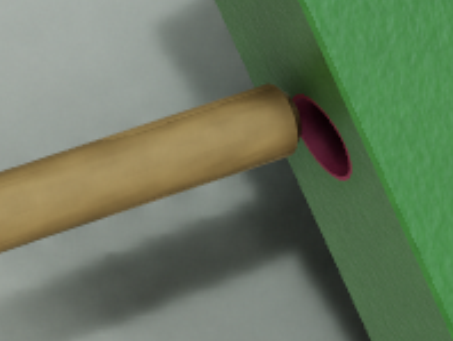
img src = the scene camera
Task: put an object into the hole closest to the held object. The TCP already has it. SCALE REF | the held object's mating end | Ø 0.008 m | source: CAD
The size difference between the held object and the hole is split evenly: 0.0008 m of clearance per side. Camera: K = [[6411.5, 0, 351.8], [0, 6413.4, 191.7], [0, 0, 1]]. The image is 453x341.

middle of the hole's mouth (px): [321, 137]
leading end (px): [288, 116]
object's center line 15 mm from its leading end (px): [164, 157]
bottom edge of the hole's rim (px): [345, 176]
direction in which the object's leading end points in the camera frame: [0.86, -0.29, 0.43]
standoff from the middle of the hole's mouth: 1.5 mm
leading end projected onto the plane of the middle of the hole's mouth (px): [299, 109]
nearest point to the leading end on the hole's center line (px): [310, 144]

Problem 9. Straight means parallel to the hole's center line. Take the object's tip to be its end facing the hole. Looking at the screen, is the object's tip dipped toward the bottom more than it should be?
Yes

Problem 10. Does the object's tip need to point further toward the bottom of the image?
No

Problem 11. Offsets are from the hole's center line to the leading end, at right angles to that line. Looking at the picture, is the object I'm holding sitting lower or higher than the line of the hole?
higher

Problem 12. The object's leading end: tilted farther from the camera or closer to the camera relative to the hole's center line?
farther

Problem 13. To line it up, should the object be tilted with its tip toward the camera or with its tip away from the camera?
Tilt it 5° with its tip toward the camera.
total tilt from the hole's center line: 13°
